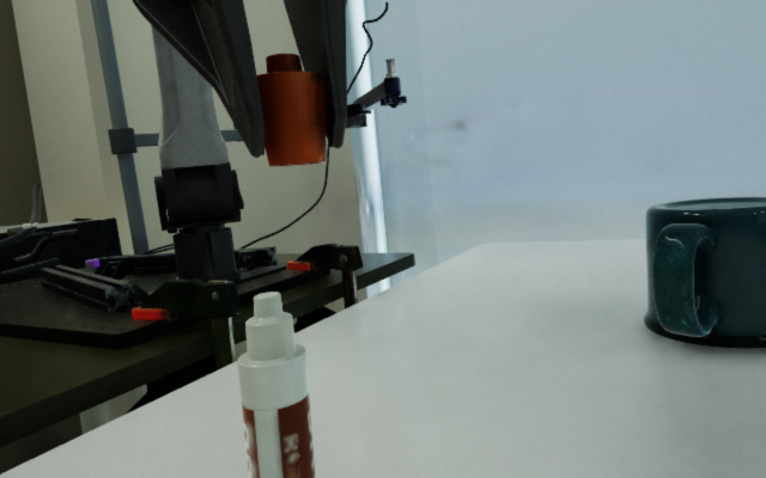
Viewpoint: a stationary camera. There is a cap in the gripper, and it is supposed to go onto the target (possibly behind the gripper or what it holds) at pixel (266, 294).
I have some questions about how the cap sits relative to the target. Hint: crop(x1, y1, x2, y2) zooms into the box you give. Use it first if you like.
crop(90, 0, 480, 390)
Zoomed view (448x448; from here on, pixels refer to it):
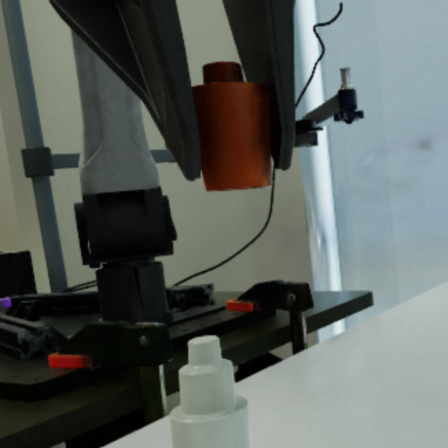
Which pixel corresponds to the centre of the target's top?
(203, 338)
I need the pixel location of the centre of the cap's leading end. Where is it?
(239, 189)
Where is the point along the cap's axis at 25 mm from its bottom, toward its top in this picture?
(228, 75)
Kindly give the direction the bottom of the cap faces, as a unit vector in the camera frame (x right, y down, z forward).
[0.08, 0.99, 0.12]
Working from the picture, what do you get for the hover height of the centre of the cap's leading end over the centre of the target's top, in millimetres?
32 mm
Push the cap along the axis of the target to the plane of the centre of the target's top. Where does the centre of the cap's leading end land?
(254, 325)
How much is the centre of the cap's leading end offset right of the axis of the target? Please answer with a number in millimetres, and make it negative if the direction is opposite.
12
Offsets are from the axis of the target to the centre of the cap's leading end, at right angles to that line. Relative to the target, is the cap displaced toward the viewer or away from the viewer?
Away from the viewer
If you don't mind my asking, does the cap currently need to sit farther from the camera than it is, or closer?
closer
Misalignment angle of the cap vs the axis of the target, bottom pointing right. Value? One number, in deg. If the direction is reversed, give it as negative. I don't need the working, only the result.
-1
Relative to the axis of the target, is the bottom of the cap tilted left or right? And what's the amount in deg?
left, 1 degree
